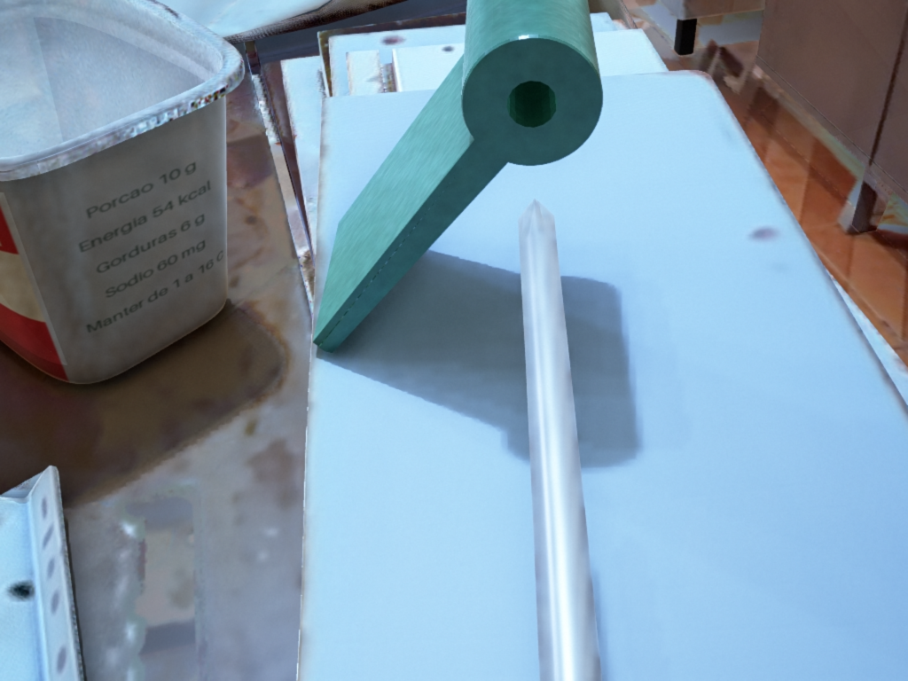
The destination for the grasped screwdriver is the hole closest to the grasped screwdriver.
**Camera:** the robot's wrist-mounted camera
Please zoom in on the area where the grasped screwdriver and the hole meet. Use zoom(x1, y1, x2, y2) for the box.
zoom(360, 20, 700, 360)
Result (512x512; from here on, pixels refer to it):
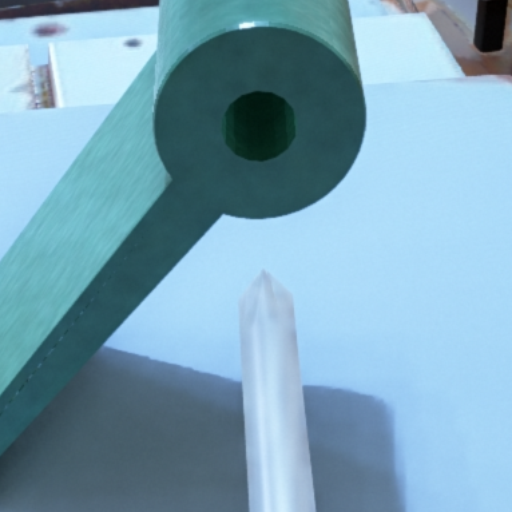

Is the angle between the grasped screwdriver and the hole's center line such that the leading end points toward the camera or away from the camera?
away

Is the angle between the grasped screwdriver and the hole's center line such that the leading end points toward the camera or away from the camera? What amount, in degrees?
2 degrees away

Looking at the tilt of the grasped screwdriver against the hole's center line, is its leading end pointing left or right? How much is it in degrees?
1 degree left
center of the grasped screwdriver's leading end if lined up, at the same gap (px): (265, 241)
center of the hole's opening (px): (259, 126)
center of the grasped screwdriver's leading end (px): (263, 272)
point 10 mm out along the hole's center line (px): (261, 174)

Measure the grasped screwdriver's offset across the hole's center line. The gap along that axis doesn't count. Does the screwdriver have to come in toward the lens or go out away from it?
in

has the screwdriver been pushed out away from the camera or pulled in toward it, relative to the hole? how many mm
pushed out away from the camera, 3.2 mm
